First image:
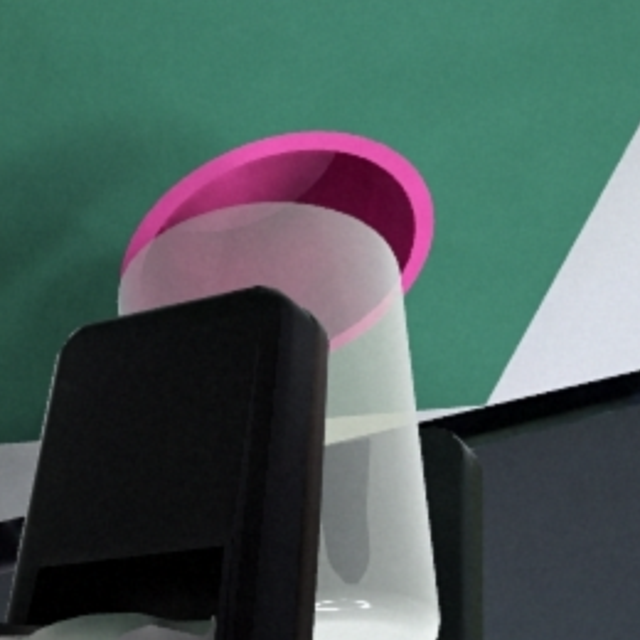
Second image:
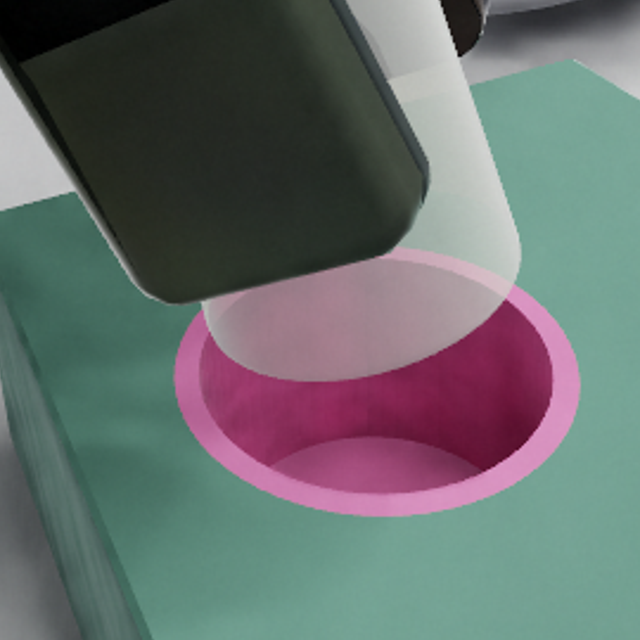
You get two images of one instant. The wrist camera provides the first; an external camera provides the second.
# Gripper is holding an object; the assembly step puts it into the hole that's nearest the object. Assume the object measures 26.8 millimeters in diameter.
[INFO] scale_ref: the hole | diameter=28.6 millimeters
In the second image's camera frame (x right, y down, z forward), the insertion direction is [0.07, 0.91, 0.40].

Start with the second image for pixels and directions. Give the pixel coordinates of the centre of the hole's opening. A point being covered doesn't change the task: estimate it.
[372, 360]

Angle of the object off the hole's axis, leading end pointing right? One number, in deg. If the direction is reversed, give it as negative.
+13

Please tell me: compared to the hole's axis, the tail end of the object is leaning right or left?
left

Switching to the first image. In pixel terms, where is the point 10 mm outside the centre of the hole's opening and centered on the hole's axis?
[312, 336]

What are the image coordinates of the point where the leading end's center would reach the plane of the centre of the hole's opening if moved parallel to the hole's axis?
[245, 256]

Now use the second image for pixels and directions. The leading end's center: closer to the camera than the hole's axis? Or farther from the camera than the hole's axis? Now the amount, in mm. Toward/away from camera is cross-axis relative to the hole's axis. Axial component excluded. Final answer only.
4.3 mm farther

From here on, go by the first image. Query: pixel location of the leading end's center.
[260, 293]

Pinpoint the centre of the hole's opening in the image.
[282, 264]

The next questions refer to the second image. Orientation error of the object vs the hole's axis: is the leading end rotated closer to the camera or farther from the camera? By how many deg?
2° closer

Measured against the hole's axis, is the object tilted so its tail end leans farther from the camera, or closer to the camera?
farther

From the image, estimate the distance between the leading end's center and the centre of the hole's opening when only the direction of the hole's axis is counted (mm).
5.3

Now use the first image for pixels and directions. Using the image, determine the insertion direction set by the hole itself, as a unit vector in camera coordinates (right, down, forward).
[-0.32, -0.72, 0.62]

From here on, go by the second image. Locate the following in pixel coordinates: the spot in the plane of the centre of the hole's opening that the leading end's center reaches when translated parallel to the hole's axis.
[361, 327]

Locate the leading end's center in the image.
[360, 275]

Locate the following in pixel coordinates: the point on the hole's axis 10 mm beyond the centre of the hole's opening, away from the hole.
[370, 259]

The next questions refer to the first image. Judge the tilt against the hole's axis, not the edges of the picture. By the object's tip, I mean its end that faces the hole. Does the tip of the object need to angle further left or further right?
Further left

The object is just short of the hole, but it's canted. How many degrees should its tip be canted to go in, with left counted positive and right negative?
+12°
